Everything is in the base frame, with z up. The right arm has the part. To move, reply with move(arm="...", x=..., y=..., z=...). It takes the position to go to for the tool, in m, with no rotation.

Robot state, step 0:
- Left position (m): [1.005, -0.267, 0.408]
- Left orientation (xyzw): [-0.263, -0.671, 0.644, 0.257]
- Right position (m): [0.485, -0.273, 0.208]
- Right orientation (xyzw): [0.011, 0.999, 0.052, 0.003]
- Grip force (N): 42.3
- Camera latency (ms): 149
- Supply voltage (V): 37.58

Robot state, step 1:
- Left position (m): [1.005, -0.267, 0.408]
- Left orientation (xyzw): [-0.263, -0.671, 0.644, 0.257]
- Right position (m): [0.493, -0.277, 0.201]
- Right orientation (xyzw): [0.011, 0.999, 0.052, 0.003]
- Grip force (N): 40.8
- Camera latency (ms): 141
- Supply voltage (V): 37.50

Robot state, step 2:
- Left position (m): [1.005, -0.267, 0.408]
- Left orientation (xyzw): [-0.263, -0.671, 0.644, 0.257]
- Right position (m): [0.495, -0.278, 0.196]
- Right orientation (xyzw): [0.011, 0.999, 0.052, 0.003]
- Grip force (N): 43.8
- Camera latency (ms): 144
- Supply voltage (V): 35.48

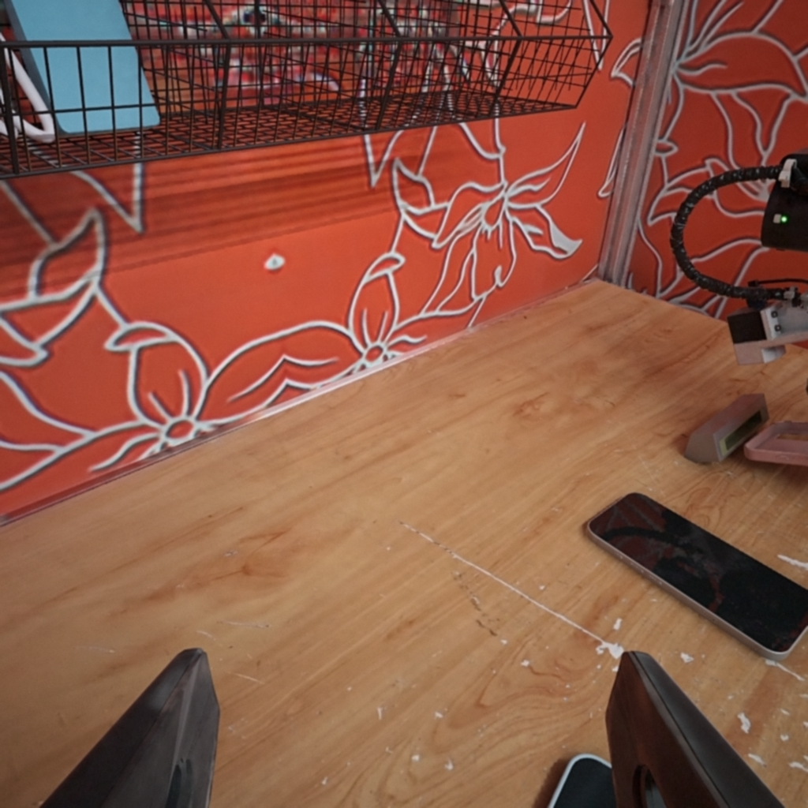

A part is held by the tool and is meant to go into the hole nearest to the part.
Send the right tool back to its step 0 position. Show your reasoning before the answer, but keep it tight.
Now at [0.495, -0.278, 0.196]
Move by [-0.010, 0.005, 0.012]
x: 0.495 - 0.010 = 0.485
y: -0.278 + 0.005 = -0.273
z: 0.196 + 0.012 = 0.208
Final answer: move(arm="right", x=0.485, y=-0.273, z=0.208)
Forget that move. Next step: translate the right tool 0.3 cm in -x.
move(arm="right", x=0.492, y=-0.278, z=0.196)
